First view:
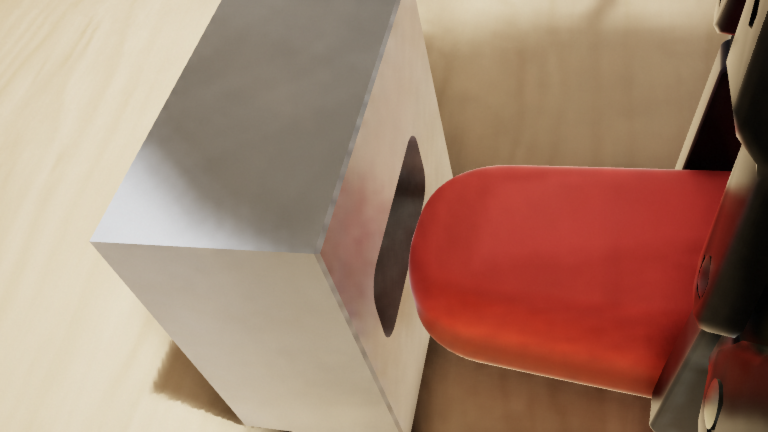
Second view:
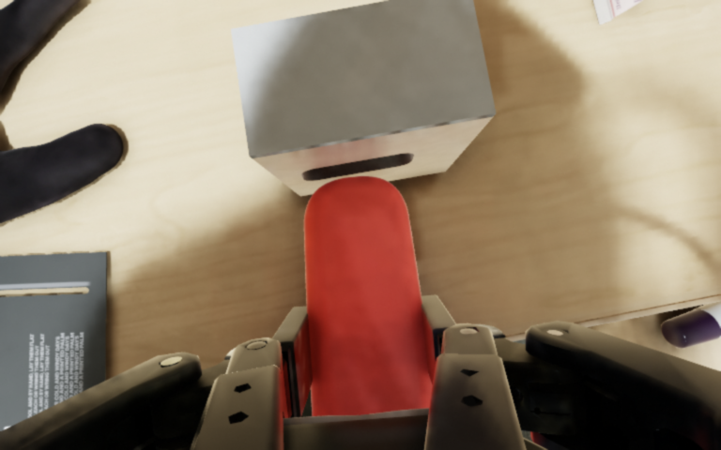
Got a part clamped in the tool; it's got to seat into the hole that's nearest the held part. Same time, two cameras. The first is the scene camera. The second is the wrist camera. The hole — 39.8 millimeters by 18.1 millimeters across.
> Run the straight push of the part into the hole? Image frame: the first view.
No. Swing the part's tail end 3° toward the top of the picture and 3° to the far side, pivoting on its leading end. Move the part 3.3 mm toward the top of the picture and 0.5 mm to the near side. Then push it straight in.
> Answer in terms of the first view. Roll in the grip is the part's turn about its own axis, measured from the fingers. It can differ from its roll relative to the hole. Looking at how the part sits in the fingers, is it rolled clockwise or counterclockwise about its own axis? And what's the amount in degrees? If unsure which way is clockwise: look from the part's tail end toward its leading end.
1° counterclockwise
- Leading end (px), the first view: (419, 250)
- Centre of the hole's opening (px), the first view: (401, 232)
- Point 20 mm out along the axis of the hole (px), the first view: (506, 236)
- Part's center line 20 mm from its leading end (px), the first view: (524, 261)
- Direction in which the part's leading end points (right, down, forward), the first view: [-0.94, -0.09, 0.34]
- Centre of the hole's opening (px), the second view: (357, 167)
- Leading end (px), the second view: (352, 179)
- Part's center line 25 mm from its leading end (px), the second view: (359, 249)
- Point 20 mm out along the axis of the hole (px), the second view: (366, 223)
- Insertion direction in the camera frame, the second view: [-0.16, -0.98, 0.08]
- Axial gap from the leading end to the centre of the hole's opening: 3.5 mm
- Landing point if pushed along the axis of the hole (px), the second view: (350, 170)
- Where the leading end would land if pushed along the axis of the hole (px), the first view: (401, 249)
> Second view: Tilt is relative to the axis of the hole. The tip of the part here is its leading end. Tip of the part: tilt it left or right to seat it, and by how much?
Left by 4°
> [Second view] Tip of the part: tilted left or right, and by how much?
Right by 4°
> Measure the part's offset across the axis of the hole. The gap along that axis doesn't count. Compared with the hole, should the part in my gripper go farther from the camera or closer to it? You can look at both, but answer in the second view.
It should go closer to the camera.
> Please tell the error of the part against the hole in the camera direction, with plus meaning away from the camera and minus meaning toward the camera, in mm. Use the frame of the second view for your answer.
+2.4 mm
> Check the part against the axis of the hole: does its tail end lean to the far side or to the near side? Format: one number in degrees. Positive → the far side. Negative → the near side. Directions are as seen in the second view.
0
